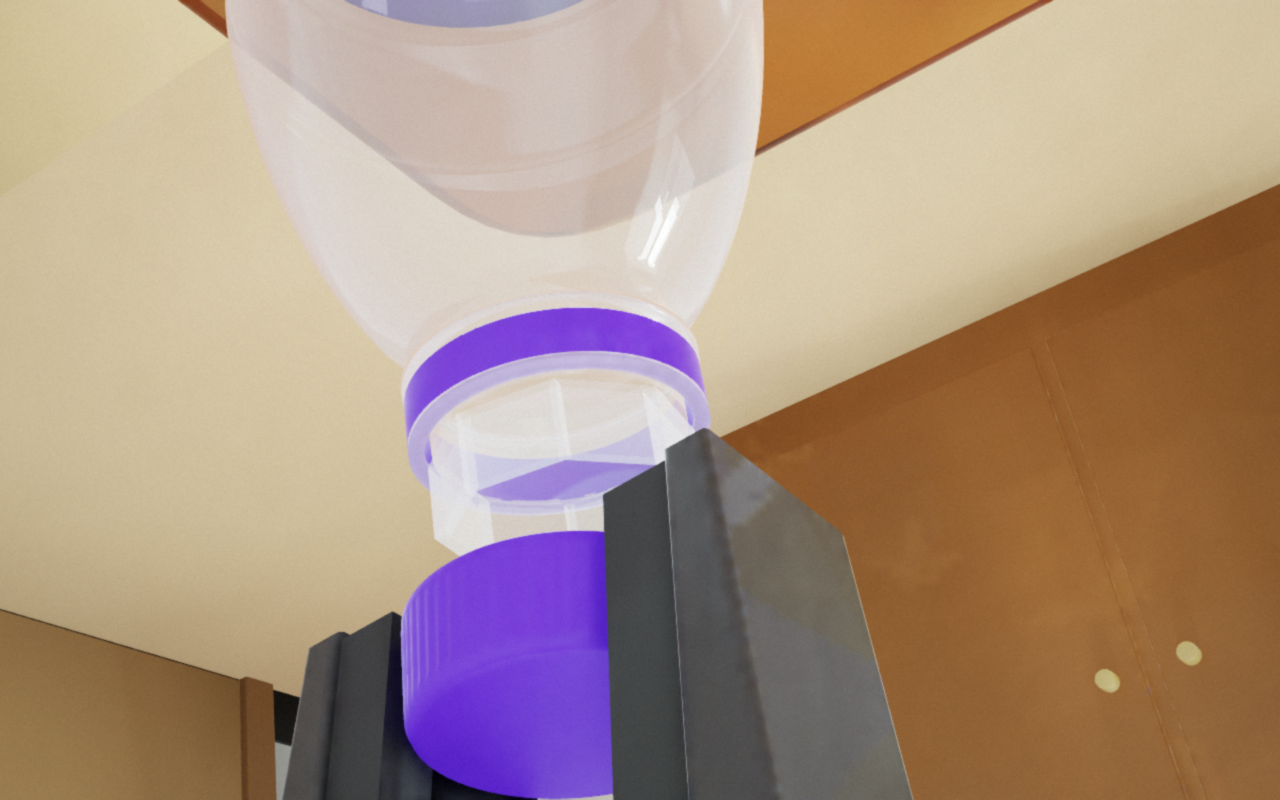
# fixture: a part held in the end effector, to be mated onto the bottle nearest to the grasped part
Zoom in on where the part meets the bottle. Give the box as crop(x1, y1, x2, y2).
crop(270, 190, 880, 800)
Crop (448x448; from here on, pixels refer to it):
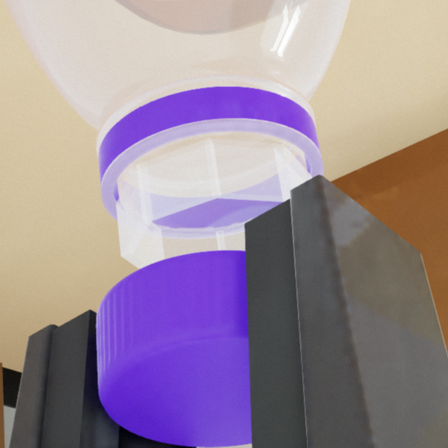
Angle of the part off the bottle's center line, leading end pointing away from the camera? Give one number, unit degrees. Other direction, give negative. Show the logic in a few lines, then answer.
If it were straight, the part would be seen about 67° from end-on
It's seen about 59° from end-on
Its back end leans 67 - 59 = 8° nearer to the camera, so its leading end points further from the camera
So: 8
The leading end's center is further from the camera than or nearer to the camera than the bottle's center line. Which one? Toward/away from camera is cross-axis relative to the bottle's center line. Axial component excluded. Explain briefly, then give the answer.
Leading end at [218, 317], bottle at [222, 241]
Gap along the axis ≈ 8.8 mm
Pushed straight on, it lands at [210, 259]
Its miss has a component of 16.0 px further from the camera
Scale that way ≈ 3.23 px/mm
Offset = 16.0 / 3.23 = 5.0 mm
So: Further
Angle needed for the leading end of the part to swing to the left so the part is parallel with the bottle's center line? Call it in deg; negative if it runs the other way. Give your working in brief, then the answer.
Leading end at [218, 317]
10 mm back along its center line: [221, 384]
If it were straight, that would be at [228, 388]
The difference has a component of 5.7 px to the left
At about 7.69 px/mm, that's 5.7 / 7.69 = 0.7 mm
Its back end leans asin(0.7 / 10) = 4° that way, so its leading end points to the right
So: 4
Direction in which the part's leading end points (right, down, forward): [-0.07, -0.77, 0.63]
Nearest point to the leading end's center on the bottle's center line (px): [230, 301]
